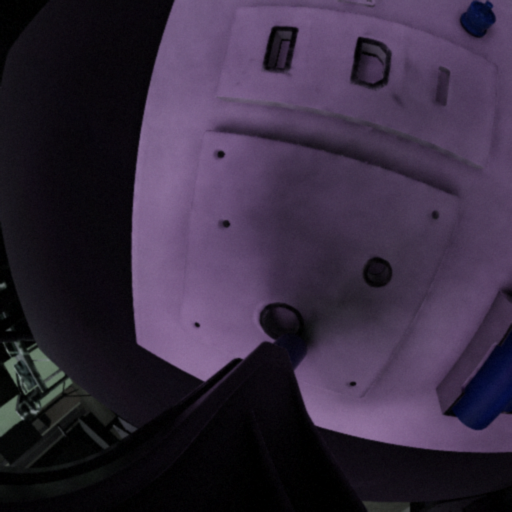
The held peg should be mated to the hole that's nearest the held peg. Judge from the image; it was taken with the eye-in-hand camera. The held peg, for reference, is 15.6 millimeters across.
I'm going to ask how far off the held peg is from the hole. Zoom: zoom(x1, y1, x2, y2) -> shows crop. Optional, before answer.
zoom(220, 290, 330, 400)
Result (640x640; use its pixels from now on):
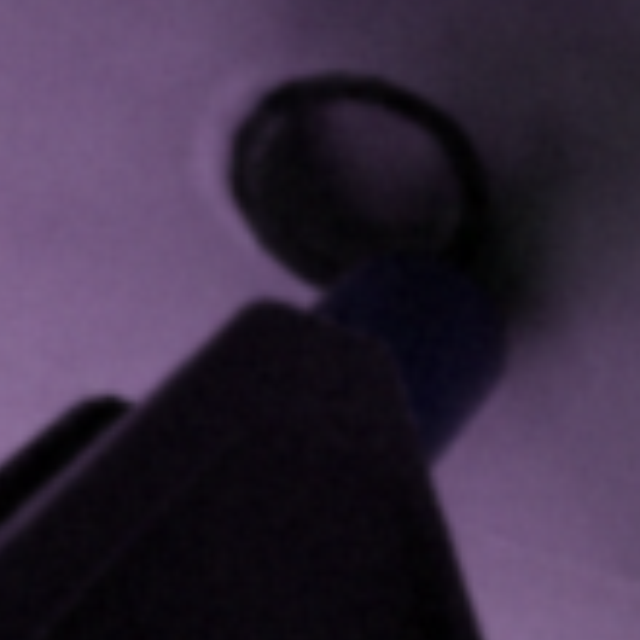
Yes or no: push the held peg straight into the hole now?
No. Tilt the held peg's tail end 13 deg right and 8 deg away from the camera, pivoting on its leading end. Shift the held peg 9.2 mm left and 9.1 mm toward the camera. Then guide it straight in.
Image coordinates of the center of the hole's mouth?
(358, 192)
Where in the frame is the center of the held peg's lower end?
(421, 334)
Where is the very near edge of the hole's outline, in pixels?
(390, 109)
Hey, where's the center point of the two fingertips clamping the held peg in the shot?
(219, 378)
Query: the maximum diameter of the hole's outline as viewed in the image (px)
208 px
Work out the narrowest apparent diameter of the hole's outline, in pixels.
169 px
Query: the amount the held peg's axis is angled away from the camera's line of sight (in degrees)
34 deg
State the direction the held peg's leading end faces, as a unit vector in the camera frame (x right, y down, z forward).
[0.50, -0.09, 0.86]
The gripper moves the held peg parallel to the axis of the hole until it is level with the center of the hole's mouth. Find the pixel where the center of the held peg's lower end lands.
(428, 315)
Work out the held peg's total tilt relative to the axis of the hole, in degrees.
15 deg
